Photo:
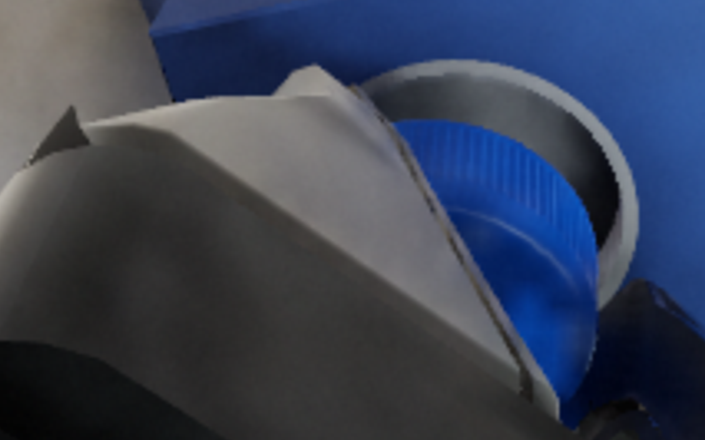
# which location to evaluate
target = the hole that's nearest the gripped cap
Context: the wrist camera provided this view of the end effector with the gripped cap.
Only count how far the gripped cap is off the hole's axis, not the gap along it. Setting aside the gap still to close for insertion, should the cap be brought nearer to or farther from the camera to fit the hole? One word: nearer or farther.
nearer

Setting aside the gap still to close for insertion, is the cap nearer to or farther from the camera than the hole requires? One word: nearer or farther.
farther

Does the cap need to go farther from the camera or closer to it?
Closer to the camera, by 0.8 mm.

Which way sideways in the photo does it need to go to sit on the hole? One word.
right

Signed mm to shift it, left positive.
-2.1 mm
